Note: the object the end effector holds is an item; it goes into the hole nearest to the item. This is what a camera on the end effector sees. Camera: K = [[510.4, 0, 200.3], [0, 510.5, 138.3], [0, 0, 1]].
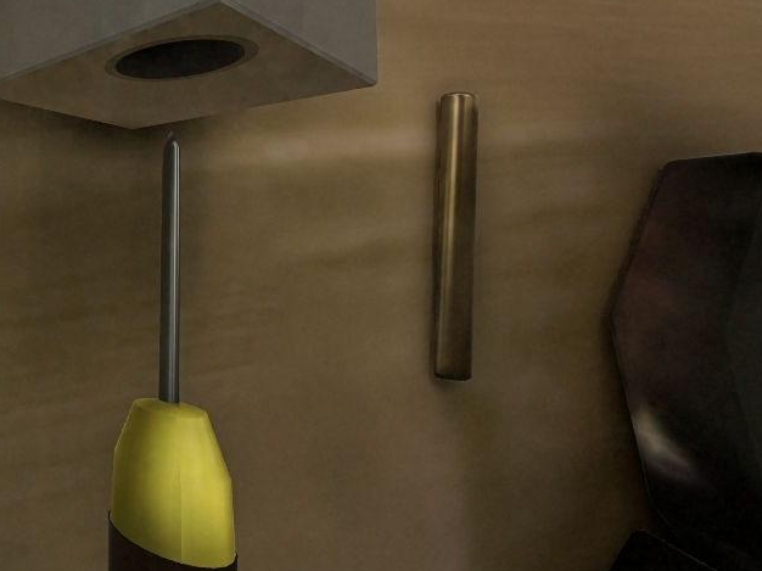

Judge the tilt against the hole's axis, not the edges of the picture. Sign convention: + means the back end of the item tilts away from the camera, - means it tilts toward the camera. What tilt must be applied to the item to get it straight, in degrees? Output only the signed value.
+10
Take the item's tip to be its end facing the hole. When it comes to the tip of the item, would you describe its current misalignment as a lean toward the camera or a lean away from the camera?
Away
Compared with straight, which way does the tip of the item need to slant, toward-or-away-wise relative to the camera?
Toward the camera
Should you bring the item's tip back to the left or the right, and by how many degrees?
The right, 2°
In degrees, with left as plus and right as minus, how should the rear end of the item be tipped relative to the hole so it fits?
+2°
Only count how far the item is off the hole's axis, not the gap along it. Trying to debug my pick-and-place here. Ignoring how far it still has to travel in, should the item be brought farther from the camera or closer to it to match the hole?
Farther
